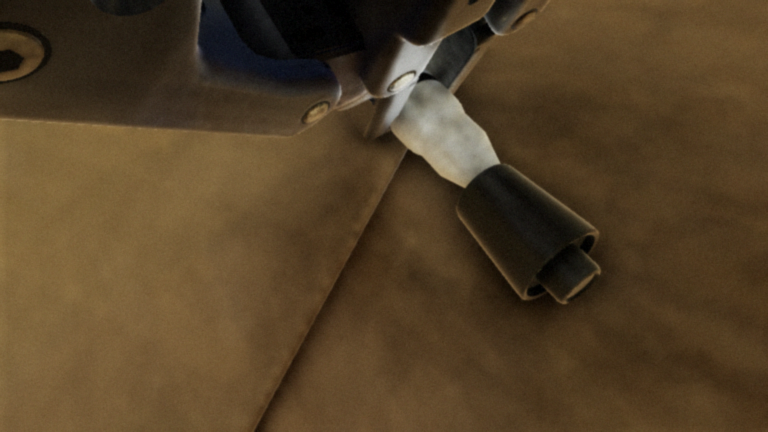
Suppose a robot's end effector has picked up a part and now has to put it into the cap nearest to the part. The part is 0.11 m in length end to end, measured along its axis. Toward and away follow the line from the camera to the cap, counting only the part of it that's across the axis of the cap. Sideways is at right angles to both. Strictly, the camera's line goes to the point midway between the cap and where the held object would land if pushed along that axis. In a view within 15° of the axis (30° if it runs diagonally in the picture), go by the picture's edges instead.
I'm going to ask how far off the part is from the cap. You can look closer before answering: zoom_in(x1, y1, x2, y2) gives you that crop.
zoom_in(390, 90, 580, 280)
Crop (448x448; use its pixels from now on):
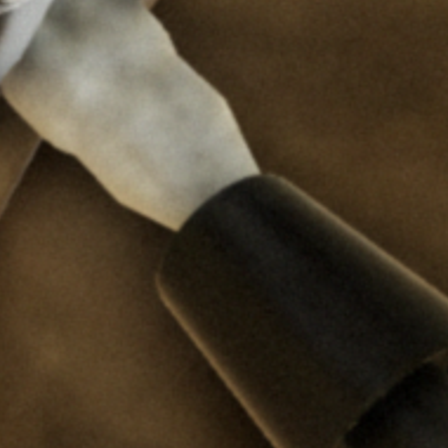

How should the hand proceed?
Shift the part 2.4 mm down in the image and 4.0 mm towards the camera. Then guide it straight in.
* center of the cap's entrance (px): x=223, y=240
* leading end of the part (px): x=233, y=214
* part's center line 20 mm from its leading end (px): x=112, y=92
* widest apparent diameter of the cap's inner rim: 162 px
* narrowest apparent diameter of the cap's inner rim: 71 px
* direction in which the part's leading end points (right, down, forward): [0.52, 0.67, -0.53]
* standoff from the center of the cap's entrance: 3.2 mm
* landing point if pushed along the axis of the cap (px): x=256, y=235
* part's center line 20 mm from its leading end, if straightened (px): x=110, y=95
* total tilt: 1°
